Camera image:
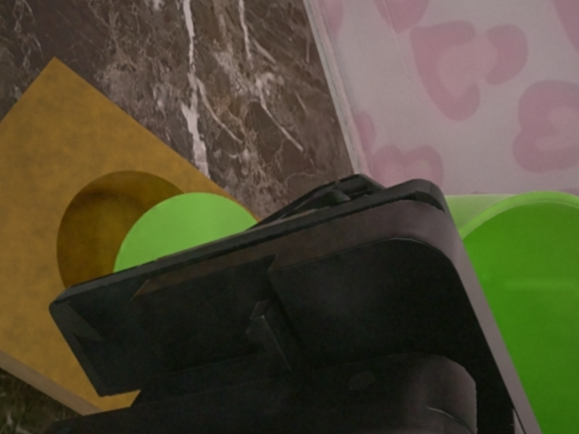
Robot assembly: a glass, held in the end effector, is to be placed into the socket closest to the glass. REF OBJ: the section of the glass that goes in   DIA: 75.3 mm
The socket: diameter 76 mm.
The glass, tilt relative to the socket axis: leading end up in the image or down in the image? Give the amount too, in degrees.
14° up
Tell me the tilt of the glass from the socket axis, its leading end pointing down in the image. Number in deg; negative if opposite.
-14
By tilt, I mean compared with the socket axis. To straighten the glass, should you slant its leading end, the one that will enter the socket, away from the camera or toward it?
toward
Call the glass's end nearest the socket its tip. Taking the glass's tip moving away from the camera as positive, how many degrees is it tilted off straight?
10°
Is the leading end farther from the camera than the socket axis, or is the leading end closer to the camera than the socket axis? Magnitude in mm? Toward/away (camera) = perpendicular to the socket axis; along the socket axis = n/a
11.4 mm farther
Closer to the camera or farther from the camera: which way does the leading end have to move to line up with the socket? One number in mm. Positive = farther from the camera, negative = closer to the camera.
-11.4
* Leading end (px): [197, 279]
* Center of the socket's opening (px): [140, 251]
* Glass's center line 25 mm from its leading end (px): [222, 288]
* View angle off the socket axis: 27°
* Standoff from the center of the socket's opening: 20.1 mm
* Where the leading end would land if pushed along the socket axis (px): [175, 285]
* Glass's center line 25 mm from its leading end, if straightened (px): [227, 271]
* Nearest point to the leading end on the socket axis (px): [160, 243]
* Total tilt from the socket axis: 17°
